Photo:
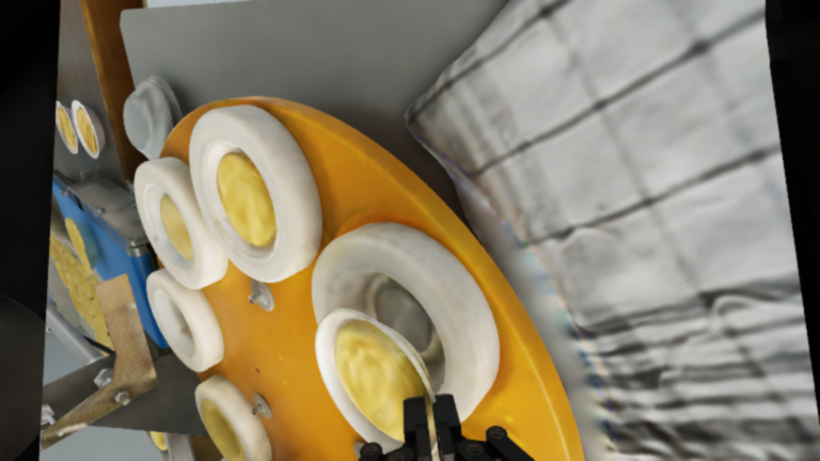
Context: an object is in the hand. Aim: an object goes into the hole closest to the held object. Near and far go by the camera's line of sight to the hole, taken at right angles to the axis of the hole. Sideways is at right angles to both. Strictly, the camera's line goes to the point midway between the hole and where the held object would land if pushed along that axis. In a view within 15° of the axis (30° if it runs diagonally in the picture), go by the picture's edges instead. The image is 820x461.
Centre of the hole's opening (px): (383, 337)
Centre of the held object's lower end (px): (391, 368)
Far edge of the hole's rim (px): (354, 363)
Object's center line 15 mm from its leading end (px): (369, 387)
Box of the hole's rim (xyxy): [333, 269, 445, 402]
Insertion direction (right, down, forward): [0.61, -0.32, 0.72]
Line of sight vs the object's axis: 56.7 degrees
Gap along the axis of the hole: 5.0 mm
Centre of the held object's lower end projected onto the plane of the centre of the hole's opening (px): (398, 362)
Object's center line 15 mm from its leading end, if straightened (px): (369, 387)
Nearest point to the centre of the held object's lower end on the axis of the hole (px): (376, 342)
